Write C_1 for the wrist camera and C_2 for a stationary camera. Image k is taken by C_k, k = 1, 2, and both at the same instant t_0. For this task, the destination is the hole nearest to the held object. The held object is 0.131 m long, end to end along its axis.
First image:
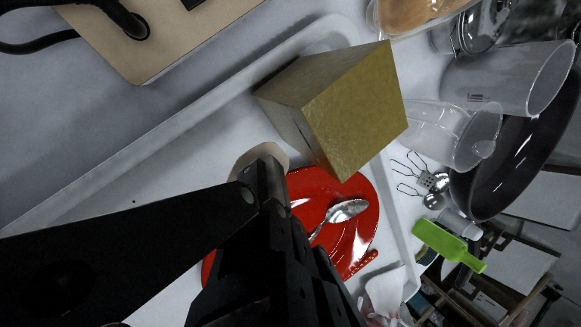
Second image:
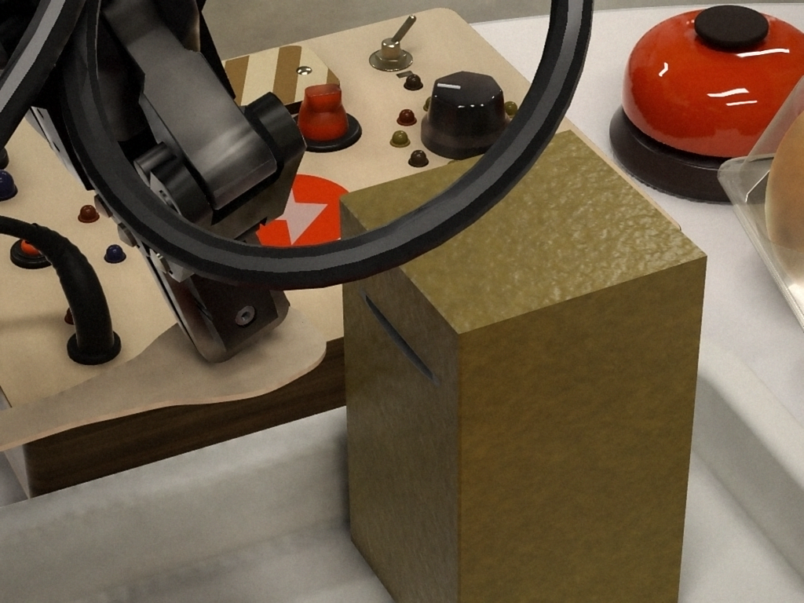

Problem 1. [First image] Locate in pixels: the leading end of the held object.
[282, 150]

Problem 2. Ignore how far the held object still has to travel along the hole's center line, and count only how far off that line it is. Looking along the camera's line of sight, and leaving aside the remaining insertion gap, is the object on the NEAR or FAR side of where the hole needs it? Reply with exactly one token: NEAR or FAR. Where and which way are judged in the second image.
FAR

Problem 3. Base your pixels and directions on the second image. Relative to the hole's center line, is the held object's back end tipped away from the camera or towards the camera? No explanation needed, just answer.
towards

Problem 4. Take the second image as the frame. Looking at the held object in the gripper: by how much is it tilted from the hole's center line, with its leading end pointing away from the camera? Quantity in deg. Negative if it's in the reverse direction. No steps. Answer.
4

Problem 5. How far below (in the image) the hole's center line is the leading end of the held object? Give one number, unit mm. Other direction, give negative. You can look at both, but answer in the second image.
-8.1

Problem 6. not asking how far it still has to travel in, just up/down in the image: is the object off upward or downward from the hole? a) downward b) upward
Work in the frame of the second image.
b

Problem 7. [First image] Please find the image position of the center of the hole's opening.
[307, 142]

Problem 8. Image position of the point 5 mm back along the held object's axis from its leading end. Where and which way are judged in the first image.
[276, 156]

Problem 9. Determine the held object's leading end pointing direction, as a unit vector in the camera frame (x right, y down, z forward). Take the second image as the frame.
[0.86, -0.27, 0.42]

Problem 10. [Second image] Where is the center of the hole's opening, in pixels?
[398, 339]

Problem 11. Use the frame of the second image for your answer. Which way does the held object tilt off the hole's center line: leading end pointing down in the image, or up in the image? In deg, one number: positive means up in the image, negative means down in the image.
1

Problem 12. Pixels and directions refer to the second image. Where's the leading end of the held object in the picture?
[313, 327]

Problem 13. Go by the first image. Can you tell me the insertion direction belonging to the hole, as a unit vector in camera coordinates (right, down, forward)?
[0.77, -0.63, 0.09]

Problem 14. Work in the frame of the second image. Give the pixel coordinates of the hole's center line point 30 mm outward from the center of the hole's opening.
[272, 379]

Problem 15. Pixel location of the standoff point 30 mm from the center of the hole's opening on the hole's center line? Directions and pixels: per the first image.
[271, 172]

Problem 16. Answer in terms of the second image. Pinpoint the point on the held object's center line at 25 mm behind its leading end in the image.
[209, 360]

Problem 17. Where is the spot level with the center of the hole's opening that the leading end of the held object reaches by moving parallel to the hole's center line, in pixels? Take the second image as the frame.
[380, 306]

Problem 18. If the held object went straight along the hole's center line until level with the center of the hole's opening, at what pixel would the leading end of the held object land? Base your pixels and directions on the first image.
[303, 133]

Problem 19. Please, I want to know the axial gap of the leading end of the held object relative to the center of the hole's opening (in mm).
16.3
